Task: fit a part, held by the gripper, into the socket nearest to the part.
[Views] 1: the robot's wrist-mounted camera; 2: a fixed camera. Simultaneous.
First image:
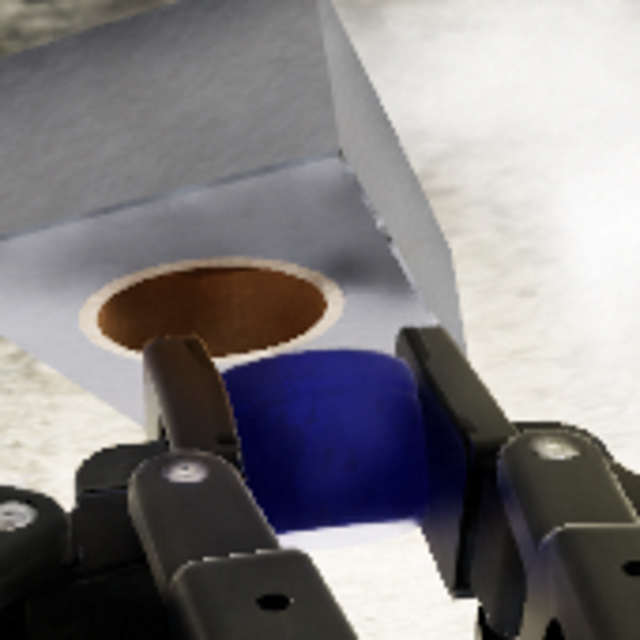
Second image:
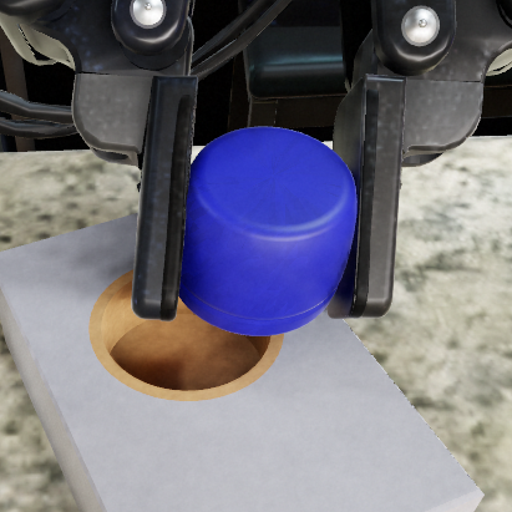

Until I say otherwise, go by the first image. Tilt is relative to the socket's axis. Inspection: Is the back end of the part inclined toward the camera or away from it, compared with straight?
The back end is inclined 6° away from the camera.

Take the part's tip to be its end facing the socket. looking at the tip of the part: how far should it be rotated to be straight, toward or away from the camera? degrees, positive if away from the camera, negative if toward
+6°

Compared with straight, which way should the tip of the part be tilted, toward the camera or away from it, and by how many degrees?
Away from the camera, 6°

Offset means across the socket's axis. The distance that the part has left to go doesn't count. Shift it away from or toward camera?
Away

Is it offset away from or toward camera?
Toward

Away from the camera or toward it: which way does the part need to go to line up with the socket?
away

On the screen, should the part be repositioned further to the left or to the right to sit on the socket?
It should be repositioned further to the left.

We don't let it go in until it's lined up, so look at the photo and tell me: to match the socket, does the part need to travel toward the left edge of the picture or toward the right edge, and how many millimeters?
Toward the left edge, 12 mm

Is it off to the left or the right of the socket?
right
